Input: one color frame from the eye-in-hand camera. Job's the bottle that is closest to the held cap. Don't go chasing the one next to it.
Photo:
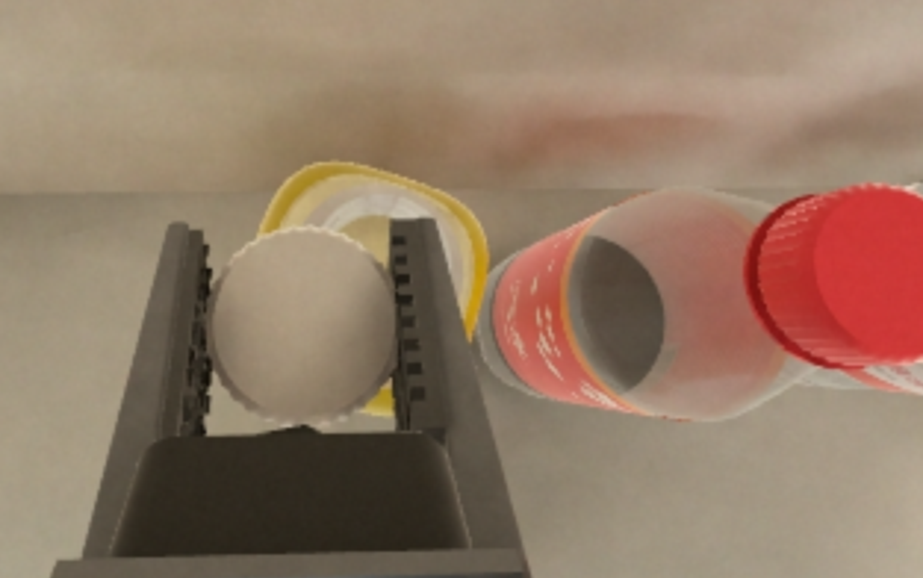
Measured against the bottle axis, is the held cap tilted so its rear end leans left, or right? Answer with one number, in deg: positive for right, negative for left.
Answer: 0
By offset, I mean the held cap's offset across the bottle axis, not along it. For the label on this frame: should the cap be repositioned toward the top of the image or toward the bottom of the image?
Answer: Top
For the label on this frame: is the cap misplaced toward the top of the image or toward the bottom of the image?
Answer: Bottom
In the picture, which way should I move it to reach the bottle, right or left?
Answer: right
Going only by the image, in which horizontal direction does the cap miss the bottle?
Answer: Leftward
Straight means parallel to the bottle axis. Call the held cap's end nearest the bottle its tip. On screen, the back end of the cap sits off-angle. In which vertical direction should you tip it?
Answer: Down
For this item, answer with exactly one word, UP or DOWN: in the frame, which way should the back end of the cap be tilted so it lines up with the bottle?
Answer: DOWN
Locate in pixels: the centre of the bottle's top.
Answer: (382,262)
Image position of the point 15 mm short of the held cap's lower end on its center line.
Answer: (303,321)
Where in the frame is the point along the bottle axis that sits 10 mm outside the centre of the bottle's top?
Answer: (387,256)
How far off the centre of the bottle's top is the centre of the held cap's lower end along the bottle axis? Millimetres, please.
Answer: Unclear when looking along the axis: probably 5 to 22 mm. A look from the side would settle it.
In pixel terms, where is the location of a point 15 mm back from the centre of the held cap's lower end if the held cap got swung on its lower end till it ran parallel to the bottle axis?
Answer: (304,331)
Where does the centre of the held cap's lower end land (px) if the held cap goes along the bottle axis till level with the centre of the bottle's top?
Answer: (304,335)
